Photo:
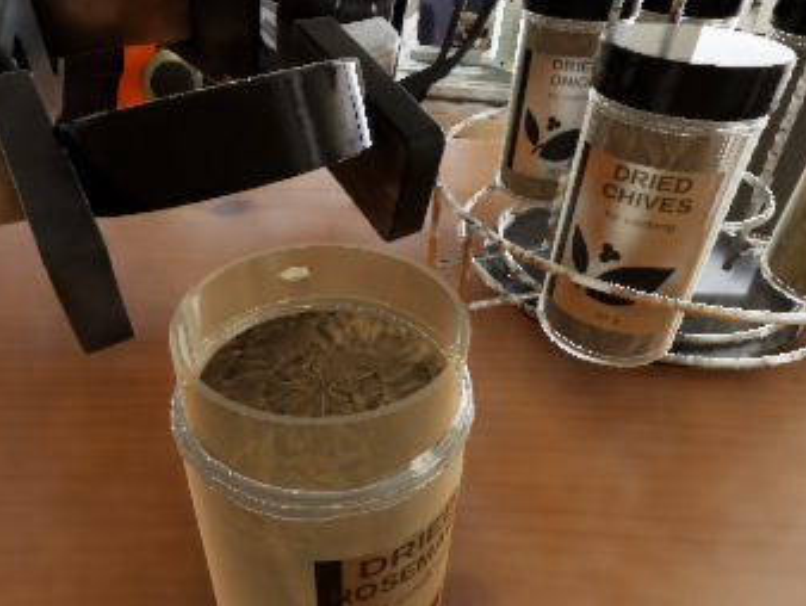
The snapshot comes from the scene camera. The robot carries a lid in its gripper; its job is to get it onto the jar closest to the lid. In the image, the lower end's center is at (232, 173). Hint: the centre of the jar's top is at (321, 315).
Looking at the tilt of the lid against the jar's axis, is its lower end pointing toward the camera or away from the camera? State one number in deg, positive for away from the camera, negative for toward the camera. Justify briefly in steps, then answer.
If it were straight, the lid would be seen about 67° from end-on
It's seen about 84° from end-on
Its rear end leans 84 - 67 = 17° away from the camera, so its lower end points toward the camera
Answer: -17

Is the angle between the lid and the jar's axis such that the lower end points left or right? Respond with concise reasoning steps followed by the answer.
Lower end at (232, 173)
10 mm back along its center line: (213, 107)
If it were straight, that would be at (225, 108)
The difference has a component of 12.7 px left
At about 6.94 px/mm, that's 12.7 / 6.94 = 1.8 mm
Its rear end leans asin(1.8 / 10) = 10° that way, so its lower end points right
Answer: right

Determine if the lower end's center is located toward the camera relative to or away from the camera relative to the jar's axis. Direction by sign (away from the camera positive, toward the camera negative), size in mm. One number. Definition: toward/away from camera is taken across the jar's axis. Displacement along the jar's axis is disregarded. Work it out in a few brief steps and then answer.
Lower end at (232, 173), jar at (321, 315)
Gap along the axis ≈ 11.2 mm
Pushed straight on, it lands at (240, 237)
Its miss has a component of 83.6 px away from the camera
Scale that way ≈ 3.55 px/mm
Offset = 83.6 / 3.55 = 23.5 mm
Answer: 23.5
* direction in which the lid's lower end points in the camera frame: [0.21, 0.91, 0.35]
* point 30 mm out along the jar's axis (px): (314, 91)
